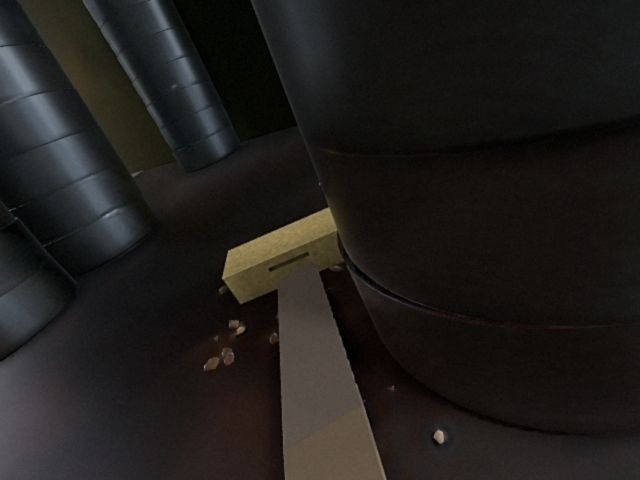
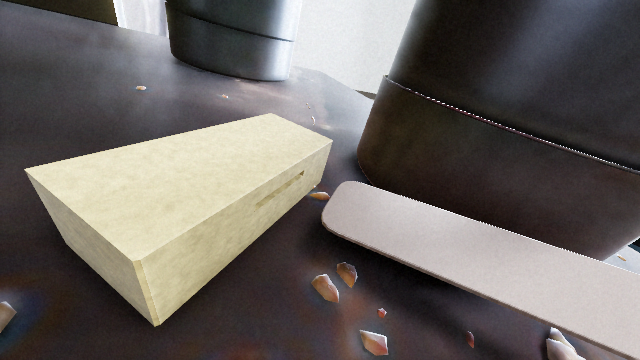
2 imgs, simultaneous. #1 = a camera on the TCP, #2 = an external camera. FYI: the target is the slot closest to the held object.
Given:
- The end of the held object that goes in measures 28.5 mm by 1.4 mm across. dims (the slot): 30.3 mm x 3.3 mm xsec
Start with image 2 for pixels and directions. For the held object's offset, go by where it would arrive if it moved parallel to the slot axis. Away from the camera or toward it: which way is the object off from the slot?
away
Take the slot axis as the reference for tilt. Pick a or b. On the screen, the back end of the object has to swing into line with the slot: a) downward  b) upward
a
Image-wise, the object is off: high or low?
High
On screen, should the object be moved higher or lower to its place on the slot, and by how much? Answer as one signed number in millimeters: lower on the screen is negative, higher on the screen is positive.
-5.0 mm
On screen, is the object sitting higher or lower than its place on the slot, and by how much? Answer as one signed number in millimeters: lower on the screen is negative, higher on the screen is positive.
+5.0 mm
